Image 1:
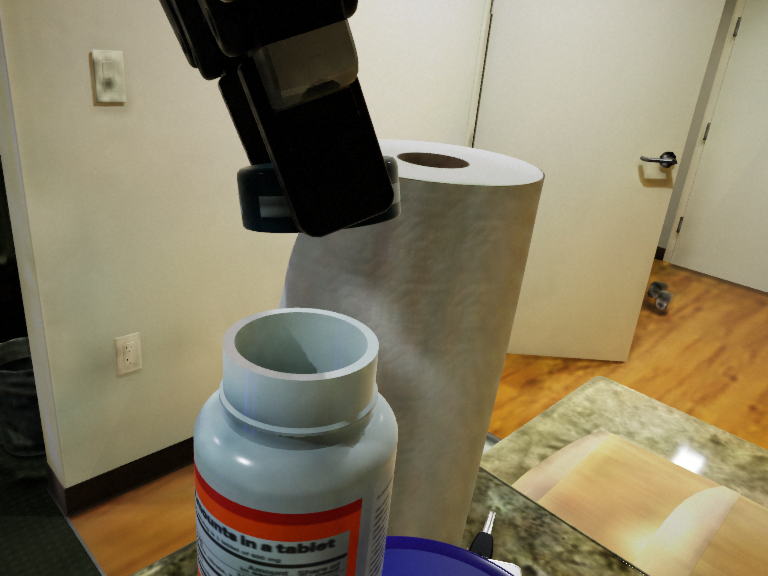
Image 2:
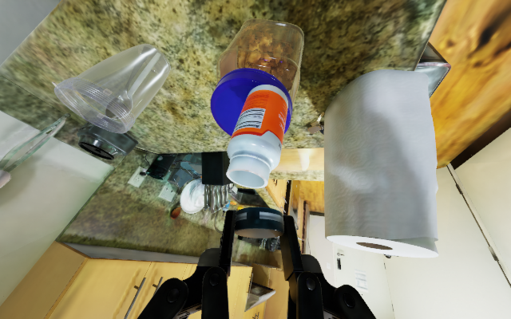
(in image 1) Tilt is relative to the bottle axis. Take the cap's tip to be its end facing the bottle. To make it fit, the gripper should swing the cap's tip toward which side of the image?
Left

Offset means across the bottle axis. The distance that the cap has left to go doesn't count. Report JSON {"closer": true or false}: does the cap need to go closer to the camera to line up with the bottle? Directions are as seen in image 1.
{"closer": true}

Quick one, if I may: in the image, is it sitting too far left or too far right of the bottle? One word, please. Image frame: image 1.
right

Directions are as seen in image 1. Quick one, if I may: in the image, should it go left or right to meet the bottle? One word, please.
left

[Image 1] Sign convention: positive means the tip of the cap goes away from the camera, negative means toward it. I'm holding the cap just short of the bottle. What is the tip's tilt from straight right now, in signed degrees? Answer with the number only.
-8

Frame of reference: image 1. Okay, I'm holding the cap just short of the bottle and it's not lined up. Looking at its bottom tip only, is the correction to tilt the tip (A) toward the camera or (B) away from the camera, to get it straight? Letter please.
B
